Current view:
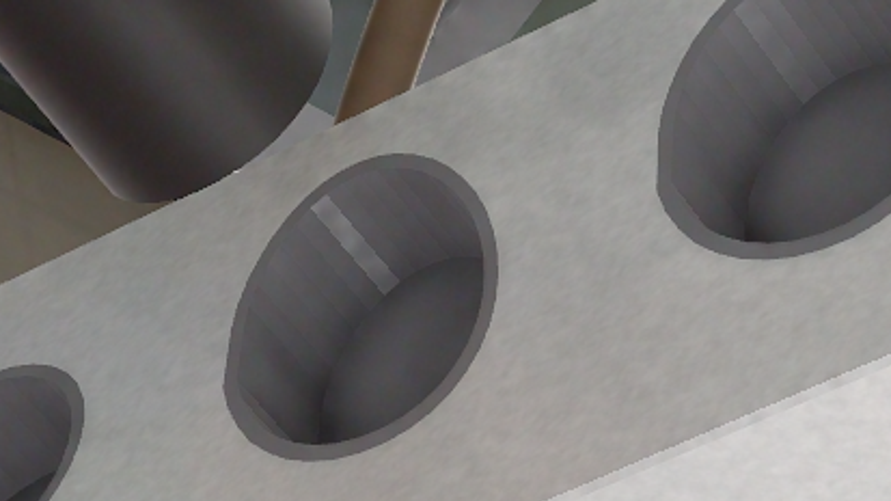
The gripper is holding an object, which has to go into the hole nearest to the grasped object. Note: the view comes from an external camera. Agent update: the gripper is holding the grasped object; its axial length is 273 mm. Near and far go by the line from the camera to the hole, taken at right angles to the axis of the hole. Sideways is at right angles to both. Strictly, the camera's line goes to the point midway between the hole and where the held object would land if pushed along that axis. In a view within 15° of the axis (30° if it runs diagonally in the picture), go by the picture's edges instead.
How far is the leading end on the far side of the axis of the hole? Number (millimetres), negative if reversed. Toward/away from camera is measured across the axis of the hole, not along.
9.7
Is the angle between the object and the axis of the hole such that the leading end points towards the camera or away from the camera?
Towards
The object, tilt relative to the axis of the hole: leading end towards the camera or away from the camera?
Towards
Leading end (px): (223, 84)
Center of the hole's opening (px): (361, 300)
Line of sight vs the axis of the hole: 58.7°
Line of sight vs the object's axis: 69.2°
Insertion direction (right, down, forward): [0.52, 0.64, 0.57]
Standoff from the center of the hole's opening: 25.5 mm
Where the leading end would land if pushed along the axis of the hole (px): (357, 243)
